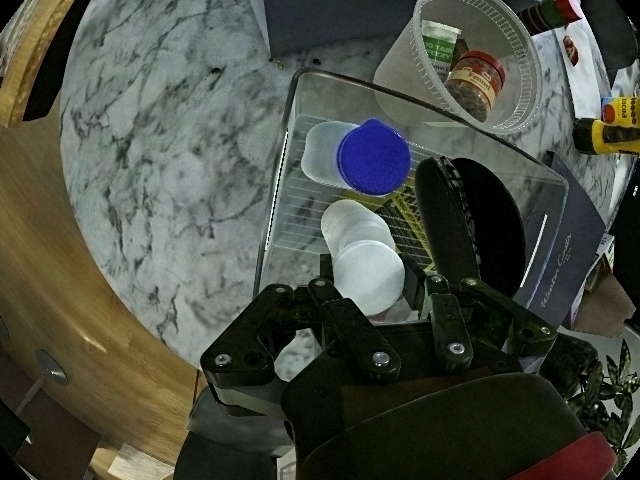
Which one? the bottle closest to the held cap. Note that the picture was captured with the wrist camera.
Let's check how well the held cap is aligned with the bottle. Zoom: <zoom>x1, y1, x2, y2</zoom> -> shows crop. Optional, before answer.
<zoom>280, 160, 450, 330</zoom>
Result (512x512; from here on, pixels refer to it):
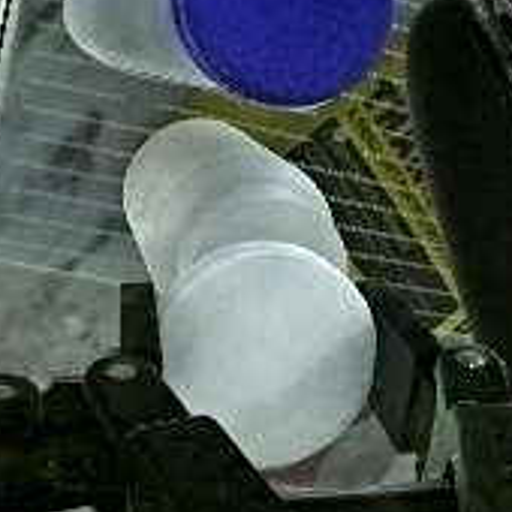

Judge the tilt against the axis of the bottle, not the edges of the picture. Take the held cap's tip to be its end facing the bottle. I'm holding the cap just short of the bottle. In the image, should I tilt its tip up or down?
Up

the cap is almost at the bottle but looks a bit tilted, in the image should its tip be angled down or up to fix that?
its tip should be angled up.

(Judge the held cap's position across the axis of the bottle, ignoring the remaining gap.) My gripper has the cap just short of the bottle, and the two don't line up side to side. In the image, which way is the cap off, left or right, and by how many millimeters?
Left, 11.1 mm

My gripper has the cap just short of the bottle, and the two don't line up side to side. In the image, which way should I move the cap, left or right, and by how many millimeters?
Right, 11.1 mm

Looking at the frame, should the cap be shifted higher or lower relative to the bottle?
Higher

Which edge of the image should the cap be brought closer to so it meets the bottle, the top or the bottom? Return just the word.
top

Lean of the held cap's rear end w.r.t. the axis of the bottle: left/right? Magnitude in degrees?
Left, 5.5°

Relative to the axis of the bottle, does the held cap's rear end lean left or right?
Left

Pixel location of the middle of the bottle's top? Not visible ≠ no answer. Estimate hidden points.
[270, 279]

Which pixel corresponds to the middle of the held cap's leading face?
[257, 347]

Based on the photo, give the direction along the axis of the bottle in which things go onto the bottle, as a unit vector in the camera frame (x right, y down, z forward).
[-0.11, -0.30, 0.95]

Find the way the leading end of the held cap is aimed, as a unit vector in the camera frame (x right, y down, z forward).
[-0.02, -0.20, 0.98]

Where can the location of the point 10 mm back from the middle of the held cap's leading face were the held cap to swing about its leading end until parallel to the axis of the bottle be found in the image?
[270, 368]

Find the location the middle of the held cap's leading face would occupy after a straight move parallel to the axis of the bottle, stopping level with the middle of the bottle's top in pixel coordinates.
[226, 298]

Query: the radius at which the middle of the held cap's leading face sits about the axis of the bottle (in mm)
11.9 mm
